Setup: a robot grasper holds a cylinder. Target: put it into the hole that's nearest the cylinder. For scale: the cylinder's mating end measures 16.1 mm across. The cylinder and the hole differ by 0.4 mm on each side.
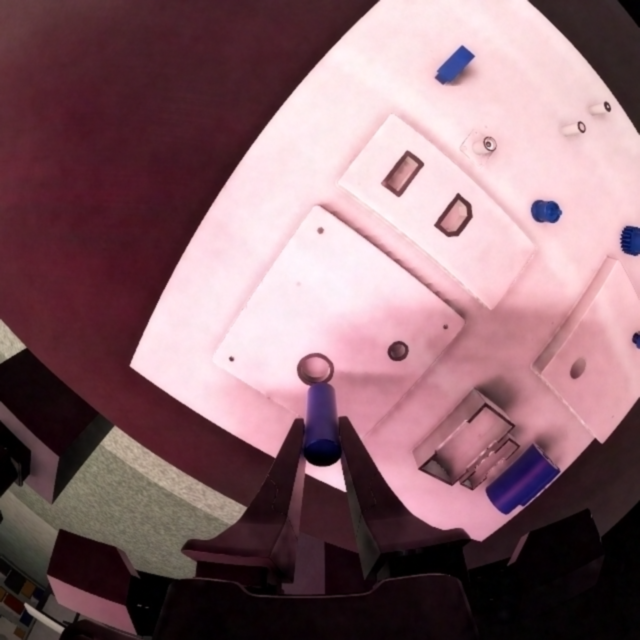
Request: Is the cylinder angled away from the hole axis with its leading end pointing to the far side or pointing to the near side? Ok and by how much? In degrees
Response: far side, 0.8°
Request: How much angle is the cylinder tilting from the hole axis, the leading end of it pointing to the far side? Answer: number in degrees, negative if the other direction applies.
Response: 0.8
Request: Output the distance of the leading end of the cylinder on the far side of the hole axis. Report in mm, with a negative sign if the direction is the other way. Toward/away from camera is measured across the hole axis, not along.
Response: 6.2
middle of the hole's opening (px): x=315, y=370
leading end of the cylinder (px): x=321, y=394
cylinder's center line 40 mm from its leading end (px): x=322, y=439
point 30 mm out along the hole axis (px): x=314, y=397
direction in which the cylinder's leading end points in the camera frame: [0.00, -0.30, 0.95]
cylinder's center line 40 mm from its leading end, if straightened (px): x=321, y=440
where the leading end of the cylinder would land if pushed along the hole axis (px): x=321, y=379
